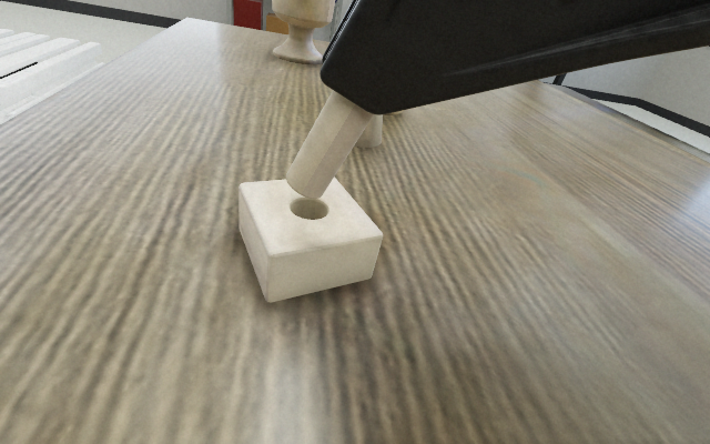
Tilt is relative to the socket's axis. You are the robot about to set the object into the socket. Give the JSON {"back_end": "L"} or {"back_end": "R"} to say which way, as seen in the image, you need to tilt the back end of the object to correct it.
{"back_end": "L"}
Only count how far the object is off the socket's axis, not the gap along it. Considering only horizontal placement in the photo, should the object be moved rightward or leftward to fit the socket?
It should be moved rightward.
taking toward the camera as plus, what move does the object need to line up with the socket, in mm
-9 mm
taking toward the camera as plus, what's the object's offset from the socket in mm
+9 mm
